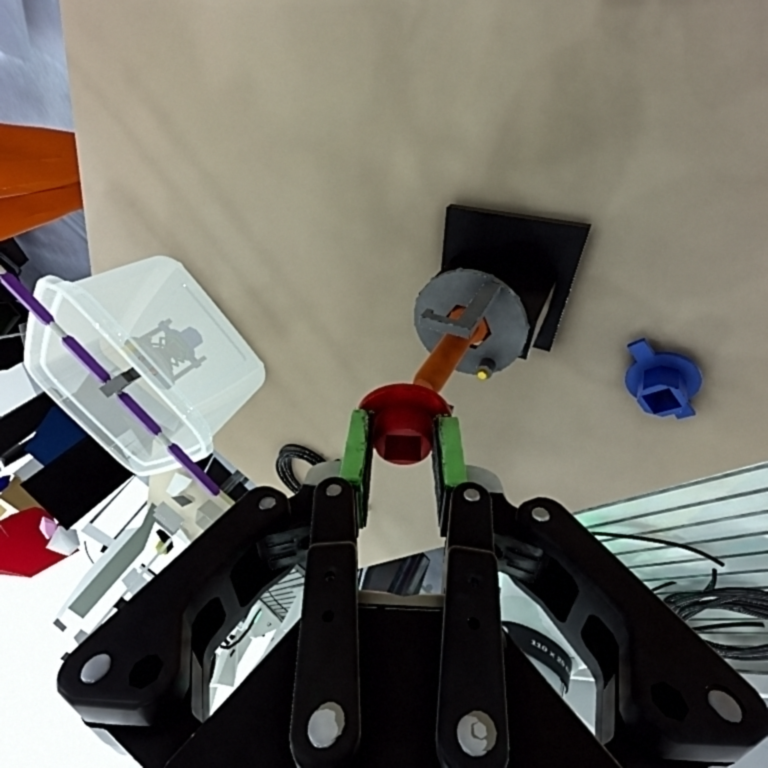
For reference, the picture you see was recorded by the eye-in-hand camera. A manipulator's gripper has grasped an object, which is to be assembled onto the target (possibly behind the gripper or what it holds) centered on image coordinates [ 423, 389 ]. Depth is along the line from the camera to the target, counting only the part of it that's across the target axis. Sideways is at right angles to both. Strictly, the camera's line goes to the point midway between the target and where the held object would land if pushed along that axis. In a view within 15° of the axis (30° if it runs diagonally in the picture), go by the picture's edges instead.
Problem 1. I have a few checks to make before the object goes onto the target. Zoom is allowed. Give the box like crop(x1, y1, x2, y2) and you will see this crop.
crop(340, 330, 470, 460)
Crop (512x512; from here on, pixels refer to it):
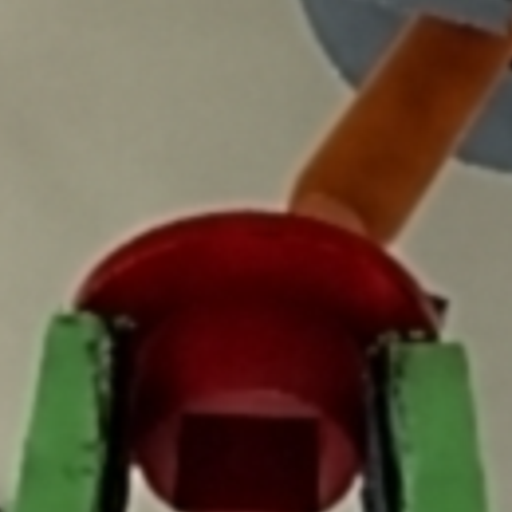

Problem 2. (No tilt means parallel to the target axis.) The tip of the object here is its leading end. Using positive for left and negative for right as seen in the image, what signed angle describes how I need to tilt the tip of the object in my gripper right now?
-23°

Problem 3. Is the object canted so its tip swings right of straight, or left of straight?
Left

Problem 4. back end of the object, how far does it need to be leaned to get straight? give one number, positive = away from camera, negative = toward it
+10°

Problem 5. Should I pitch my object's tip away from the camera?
No.

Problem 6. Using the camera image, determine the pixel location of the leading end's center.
[251, 349]

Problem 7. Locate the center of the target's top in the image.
[327, 235]

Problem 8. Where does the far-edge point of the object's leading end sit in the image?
[187, 461]

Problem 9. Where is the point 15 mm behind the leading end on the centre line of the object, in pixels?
[248, 457]

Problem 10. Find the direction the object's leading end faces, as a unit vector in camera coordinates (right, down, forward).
[0.06, -0.65, 0.76]

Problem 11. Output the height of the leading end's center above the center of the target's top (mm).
20.7 mm

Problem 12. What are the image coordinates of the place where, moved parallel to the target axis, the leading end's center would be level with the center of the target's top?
[330, 234]

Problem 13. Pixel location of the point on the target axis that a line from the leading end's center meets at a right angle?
[248, 349]

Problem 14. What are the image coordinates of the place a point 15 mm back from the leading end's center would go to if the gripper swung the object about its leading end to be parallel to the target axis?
[185, 445]
